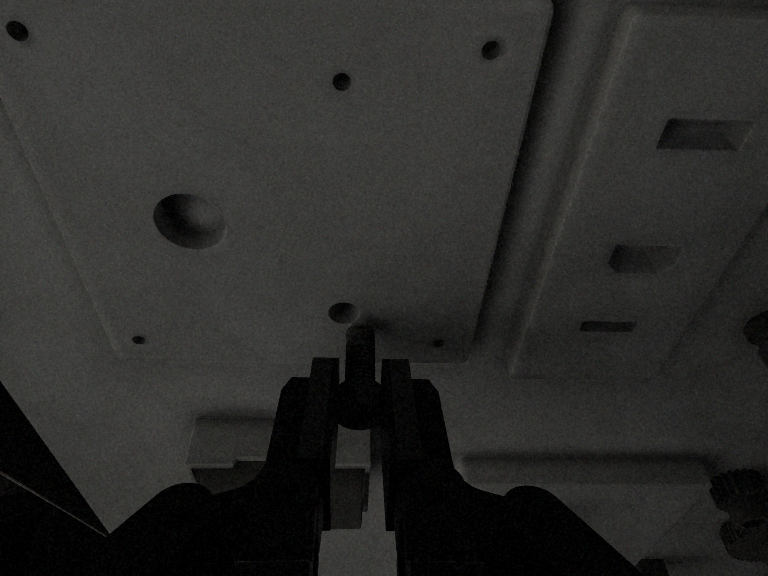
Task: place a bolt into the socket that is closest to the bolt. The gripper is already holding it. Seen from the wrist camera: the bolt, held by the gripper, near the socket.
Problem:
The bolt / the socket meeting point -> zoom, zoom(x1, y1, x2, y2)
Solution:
zoom(270, 270, 440, 440)
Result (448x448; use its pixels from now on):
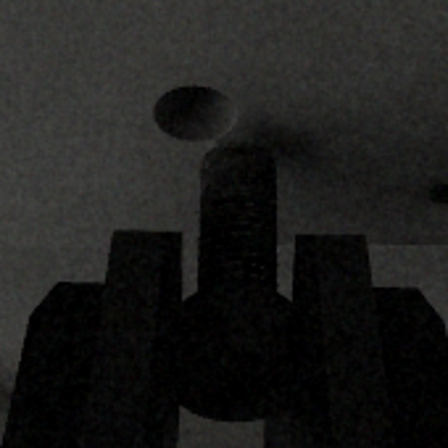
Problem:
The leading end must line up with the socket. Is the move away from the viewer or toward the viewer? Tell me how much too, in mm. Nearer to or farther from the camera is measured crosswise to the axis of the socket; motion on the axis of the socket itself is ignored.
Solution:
3 mm toward
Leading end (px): (238, 165)
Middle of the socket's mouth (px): (195, 114)
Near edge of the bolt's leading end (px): (239, 140)
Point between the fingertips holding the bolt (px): (237, 351)
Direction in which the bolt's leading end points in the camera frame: [-0.02, -0.71, 0.71]
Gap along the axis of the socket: 4 mm
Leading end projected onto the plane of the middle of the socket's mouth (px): (239, 135)
